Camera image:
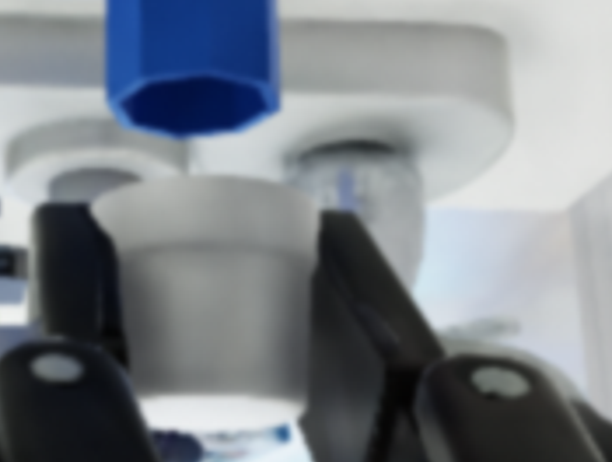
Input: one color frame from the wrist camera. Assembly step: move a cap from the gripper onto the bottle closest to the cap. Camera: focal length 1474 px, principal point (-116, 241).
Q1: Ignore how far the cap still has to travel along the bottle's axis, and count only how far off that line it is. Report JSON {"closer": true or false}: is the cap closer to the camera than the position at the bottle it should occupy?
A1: {"closer": true}
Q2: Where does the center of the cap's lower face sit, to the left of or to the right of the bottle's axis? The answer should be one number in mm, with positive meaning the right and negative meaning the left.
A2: 0.6
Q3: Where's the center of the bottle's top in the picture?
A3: (193, 107)
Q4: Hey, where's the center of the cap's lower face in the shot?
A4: (200, 212)
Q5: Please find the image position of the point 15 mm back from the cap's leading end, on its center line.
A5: (203, 342)
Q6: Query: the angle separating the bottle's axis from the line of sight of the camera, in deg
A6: 66
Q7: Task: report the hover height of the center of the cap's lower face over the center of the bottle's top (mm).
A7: 13.6
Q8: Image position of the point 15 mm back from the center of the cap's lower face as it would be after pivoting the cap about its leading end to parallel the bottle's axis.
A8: (203, 342)
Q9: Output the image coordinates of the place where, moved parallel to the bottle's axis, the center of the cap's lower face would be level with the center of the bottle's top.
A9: (198, 101)
